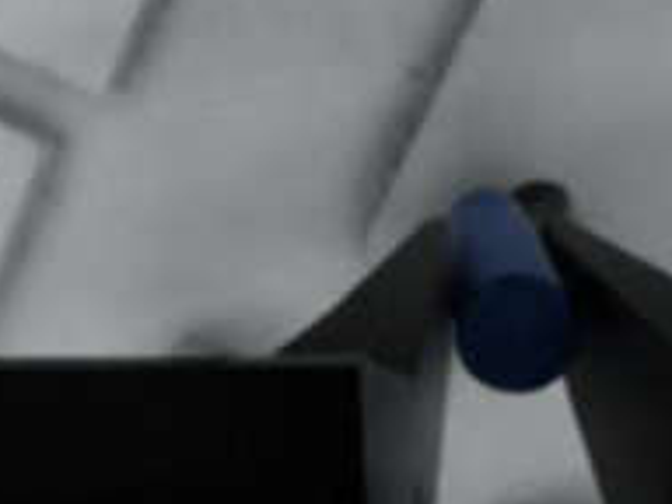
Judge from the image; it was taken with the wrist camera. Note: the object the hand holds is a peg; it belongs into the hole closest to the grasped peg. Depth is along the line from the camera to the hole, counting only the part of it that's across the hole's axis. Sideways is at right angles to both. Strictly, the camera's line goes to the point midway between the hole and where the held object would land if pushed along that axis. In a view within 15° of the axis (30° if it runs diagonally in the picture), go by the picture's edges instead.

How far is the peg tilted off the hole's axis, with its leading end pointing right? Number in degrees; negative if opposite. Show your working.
Leading end at (485, 225)
50 mm back along its center line: (522, 335)
If it were straight, that would be at (516, 333)
The difference has a component of 5.2 px right
At about 7.87 px/mm, that's 5.2 / 7.87 = 0.7 mm
Its back end leans asin(0.7 / 50) = 1° that way, so its leading end points left
Final answer: -1

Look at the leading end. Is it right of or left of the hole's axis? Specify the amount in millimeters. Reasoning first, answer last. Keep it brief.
Leading end at (485, 225), hole at (540, 220)
Gap along the axis ≈ 1.9 mm
Pushed straight in, it lands at (485, 222)
Its miss has a component of 51.2 px left
Scale that way ≈ 4.81 px/mm
Offset = 51.2 / 4.81 = 10.6 mm
Final answer: left, 10.6 mm

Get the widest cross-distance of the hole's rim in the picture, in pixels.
82 px

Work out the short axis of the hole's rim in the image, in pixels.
78 px

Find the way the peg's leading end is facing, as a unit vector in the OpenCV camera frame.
[0.00, -0.12, 0.99]

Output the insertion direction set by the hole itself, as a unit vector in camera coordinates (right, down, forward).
[0.02, -0.11, 0.99]

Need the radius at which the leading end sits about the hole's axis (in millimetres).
11.5 mm
